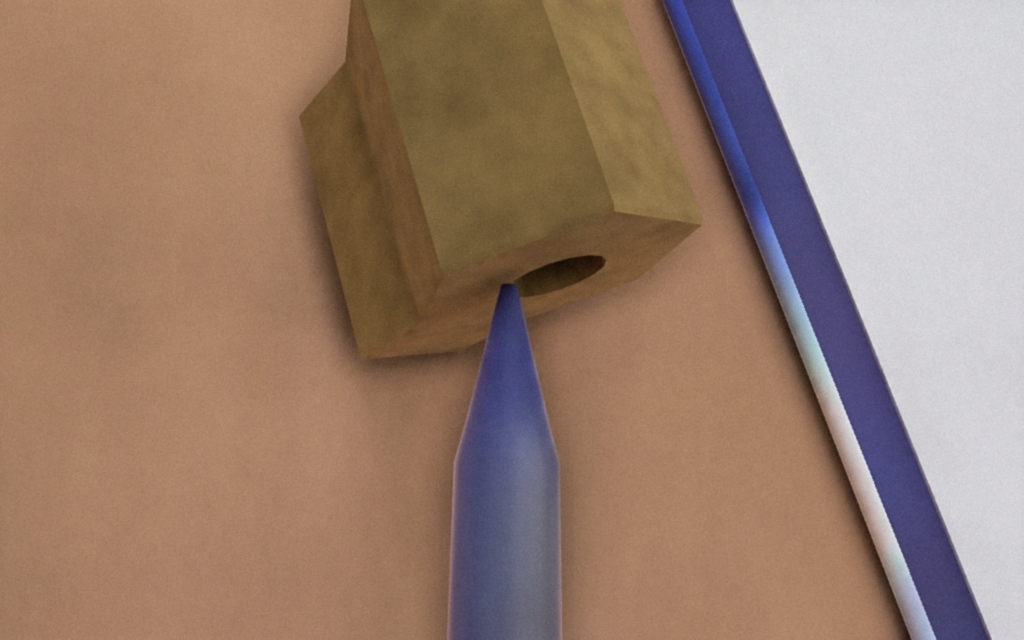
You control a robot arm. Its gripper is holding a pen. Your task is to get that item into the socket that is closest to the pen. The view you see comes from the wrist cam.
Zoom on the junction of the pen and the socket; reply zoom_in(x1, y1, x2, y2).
zoom_in(270, 60, 850, 640)
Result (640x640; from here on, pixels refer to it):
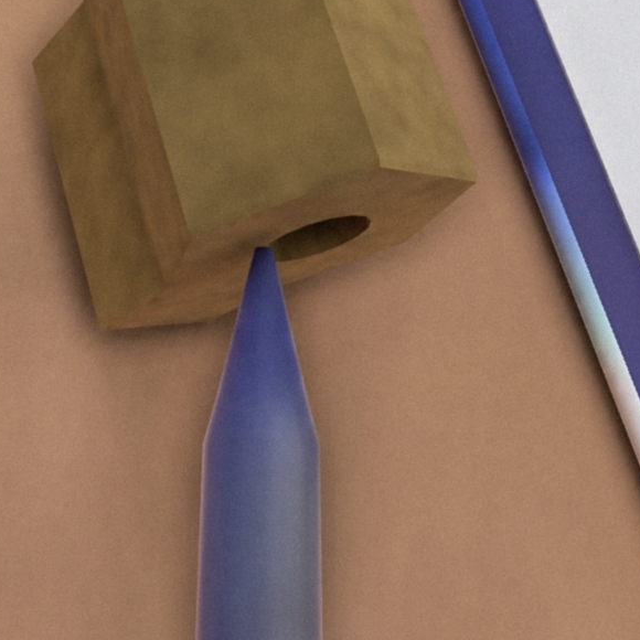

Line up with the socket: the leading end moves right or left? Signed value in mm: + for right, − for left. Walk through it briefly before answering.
Leading end at (263, 248), socket at (315, 239)
Gap along the axis ≈ 0.9 mm
Pushed straight in, it lands at (260, 238)
Its miss has a component of 51.6 px left
Scale that way ≈ 11.63 px/mm
Offset = 51.6 / 11.63 = 4.4 mm
Answer: 4.4

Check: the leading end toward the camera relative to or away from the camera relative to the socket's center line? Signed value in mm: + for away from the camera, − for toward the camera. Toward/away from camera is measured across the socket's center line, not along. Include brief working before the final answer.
Leading end at (263, 248), socket at (315, 239)
Gap along the axis ≈ 0.9 mm
Pushed straight in, it lands at (260, 238)
Its miss has a component of 18.1 px toward the camera
Scale that way ≈ 3.15 px/mm
Offset = 18.1 / 3.15 = 5.7 mm
Answer: -5.7

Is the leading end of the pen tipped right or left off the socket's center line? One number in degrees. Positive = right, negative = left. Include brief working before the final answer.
Leading end at (263, 248)
20 mm back along its center line: (260, 499)
If it were straight, that would be at (337, 488)
The difference has a component of 77.2 px left
At about 12.92 px/mm, that's 77.2 / 12.92 = 6.0 mm
Its rear end leans asin(6.0 / 20) = 17° that way, so its leading end points right
Answer: 17

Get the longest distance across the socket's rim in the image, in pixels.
116 px

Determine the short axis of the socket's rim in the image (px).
30 px

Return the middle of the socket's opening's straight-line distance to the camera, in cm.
7.3 cm
